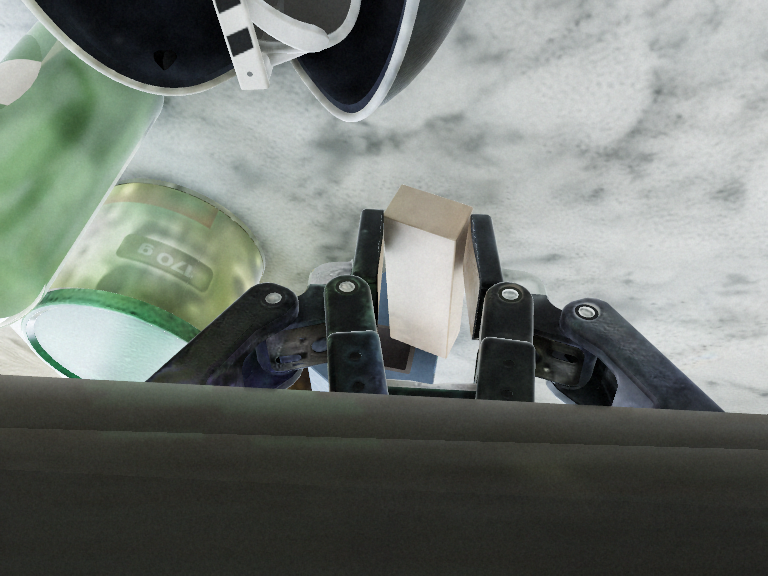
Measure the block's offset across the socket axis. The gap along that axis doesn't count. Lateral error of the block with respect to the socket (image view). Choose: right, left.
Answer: Right

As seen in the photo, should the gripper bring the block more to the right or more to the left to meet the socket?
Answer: It should bring it more to the left.

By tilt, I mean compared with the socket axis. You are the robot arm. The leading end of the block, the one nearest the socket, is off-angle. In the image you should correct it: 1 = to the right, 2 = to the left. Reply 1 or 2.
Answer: 2

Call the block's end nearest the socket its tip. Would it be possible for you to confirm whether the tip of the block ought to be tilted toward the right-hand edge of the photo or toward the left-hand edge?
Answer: It ought to be tilted toward the left-hand edge.

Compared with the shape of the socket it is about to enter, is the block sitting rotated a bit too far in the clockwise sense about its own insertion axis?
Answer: Yes

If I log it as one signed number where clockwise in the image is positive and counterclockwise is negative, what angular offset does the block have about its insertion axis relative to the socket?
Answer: 13°

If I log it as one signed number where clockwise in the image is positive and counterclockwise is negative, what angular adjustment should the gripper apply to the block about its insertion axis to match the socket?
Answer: -13°

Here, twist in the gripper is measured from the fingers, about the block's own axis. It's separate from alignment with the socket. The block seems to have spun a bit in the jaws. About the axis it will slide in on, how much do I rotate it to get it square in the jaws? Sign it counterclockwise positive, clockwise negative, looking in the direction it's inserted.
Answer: 23°

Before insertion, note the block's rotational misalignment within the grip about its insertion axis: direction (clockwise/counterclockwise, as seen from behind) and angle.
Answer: Clockwise, 23°
